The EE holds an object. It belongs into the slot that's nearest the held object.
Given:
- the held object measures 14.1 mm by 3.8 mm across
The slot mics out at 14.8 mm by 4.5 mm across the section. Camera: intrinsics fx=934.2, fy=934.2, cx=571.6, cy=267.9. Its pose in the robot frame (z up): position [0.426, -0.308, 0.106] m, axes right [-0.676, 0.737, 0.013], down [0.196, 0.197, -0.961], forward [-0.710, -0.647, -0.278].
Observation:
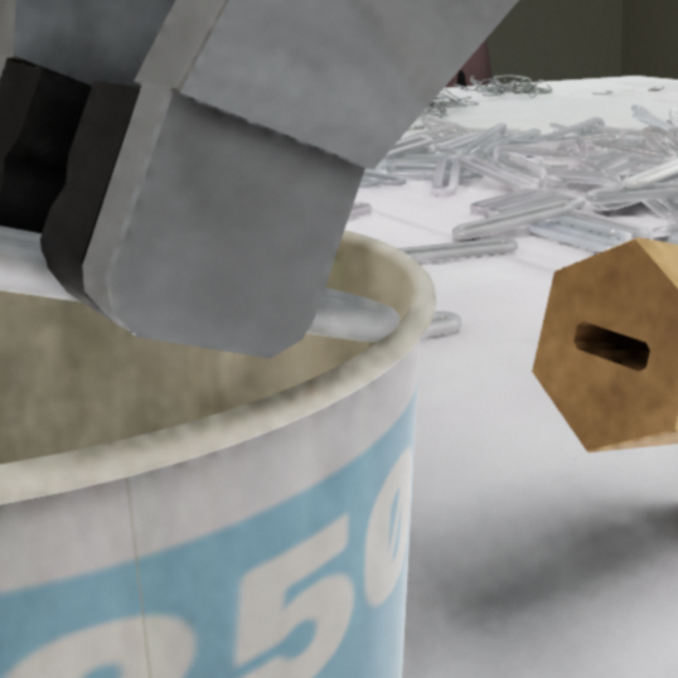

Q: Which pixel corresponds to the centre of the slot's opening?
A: [610, 345]

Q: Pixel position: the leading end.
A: [386, 320]

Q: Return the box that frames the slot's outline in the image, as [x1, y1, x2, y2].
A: [574, 321, 649, 371]

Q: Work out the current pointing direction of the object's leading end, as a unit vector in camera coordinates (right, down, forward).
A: [0.64, 0.17, 0.75]

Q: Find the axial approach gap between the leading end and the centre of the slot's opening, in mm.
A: 44.3 mm

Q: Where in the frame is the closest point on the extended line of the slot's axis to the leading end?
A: [383, 336]

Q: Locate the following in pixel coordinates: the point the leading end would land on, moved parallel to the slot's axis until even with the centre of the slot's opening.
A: [613, 333]

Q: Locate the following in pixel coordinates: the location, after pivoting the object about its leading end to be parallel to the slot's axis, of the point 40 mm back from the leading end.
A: [19, 299]

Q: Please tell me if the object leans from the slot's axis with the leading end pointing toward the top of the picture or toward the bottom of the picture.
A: down

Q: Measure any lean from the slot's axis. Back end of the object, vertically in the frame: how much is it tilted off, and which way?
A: 5°, up

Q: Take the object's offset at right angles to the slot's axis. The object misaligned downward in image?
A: No

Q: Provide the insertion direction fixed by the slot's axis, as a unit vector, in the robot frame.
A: [-0.96, 0.00, -0.29]

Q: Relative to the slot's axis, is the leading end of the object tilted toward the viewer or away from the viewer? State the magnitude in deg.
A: 0°

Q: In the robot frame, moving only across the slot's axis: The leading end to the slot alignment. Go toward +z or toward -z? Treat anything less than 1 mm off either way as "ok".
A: -z
